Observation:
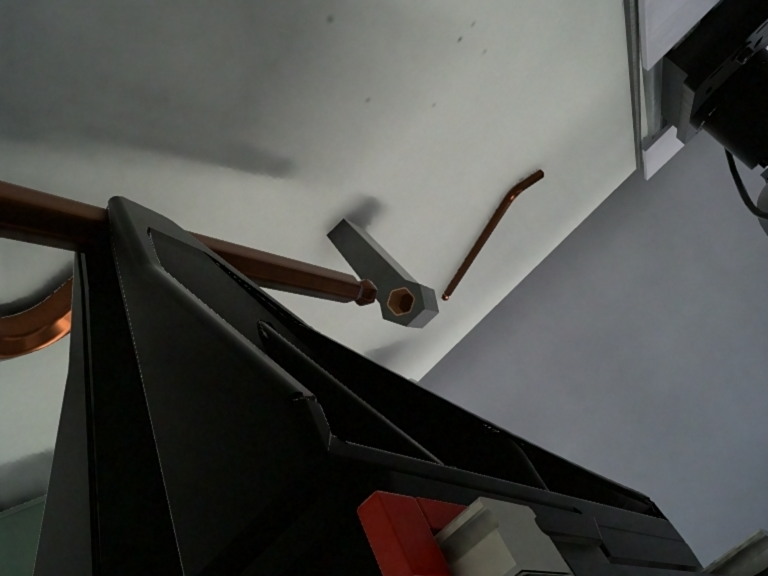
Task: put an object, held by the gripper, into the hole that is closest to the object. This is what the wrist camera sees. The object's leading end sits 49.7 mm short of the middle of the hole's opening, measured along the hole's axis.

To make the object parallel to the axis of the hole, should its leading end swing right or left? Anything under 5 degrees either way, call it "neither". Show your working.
Leading end at (370, 294)
50 mm back along its center line: (268, 269)
If it were straight, that would be at (306, 278)
The difference has a component of 40.8 px left
At about 3.77 px/mm, that's 40.8 / 3.77 = 10.8 mm
Its tail end leans asin(10.8 / 50) = 12° that way, so its leading end points right
So: Left

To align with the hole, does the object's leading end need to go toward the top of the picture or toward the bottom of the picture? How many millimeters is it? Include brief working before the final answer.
Leading end at (370, 294), hole at (400, 301)
Gap along the axis ≈ 49.7 mm
Pushed straight in, it lands at (408, 304)
Its miss has a component of 2.7 px toward the bottom of the picture
Scale that way ≈ 2.54 px/mm
Offset = 2.7 / 2.54 = 1.1 mm
So: 1.1 mm up

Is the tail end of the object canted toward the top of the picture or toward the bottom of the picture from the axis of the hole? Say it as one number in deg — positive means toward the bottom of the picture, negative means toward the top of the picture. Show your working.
Leading end at (370, 294)
50 mm back along its center line: (268, 269)
If it were straight, that would be at (306, 278)
The difference has a component of 10.5 px toward the top of the picture
At about 4.09 px/mm, that's 10.5 / 4.09 = 2.6 mm
Its tail end leans asin(2.6 / 50) = 3° that way, so its leading end points toward the bottom of the picture
So: -3

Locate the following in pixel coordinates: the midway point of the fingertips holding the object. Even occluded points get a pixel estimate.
(163, 248)

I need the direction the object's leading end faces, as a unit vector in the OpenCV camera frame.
[0.48, 0.13, 0.87]

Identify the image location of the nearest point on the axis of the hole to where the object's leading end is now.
(360, 291)
